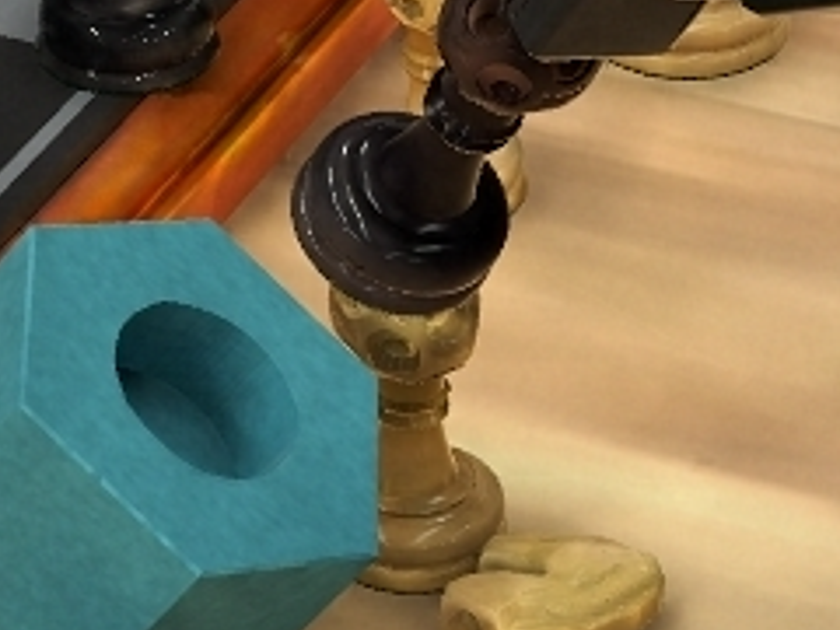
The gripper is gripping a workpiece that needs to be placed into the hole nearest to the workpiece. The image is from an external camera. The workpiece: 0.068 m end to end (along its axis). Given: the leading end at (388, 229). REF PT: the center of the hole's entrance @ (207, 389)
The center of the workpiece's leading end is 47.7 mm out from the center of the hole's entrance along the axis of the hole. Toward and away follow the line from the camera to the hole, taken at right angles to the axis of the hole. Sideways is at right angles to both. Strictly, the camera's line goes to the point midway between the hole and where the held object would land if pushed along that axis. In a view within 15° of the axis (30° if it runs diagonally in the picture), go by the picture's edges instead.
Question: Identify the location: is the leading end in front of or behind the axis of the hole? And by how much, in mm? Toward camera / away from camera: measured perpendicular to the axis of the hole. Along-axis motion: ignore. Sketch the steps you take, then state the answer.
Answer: Leading end at (388, 229), hole at (207, 389)
Gap along the axis ≈ 47.7 mm
Pushed straight in, it lands at (193, 433)
Its miss has a component of 41.1 px toward the viewer
Scale that way ≈ 4.74 px/mm
Offset = 41.1 / 4.74 = 8.7 mm
=> in front, 8.7 mm

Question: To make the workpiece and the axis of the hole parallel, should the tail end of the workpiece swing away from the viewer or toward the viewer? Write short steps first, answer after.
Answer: If it were straight, the workpiece would be seen about 53° from end-on
It's seen about 43° from end-on
Its tail end leans 53 - 43 = 10° toward the viewer, so its leading end points away from the viewer
=> away

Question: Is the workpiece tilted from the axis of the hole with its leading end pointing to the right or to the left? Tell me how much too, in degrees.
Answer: right, 7°
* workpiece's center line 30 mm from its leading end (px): (480, 93)
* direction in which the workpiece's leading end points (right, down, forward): [-0.40, 0.56, 0.73]
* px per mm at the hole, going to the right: 7.3
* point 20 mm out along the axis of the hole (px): (286, 306)
